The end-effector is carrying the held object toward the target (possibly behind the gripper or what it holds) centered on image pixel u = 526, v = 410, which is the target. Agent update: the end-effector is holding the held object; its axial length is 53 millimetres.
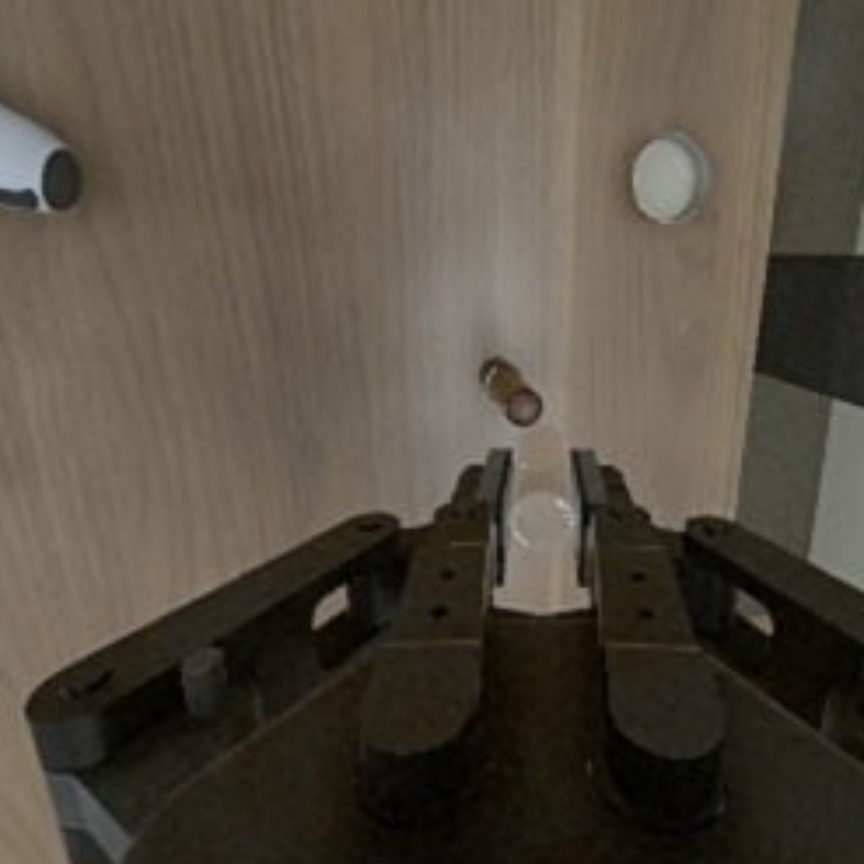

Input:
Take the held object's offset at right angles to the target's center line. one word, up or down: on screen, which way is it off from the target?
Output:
down

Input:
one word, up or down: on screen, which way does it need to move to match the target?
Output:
up

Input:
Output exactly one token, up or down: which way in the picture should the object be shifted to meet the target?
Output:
up

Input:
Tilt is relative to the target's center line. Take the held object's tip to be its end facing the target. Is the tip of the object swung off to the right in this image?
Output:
Yes.

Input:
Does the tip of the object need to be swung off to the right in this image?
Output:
No.

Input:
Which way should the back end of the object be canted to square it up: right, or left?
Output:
It should be canted right.
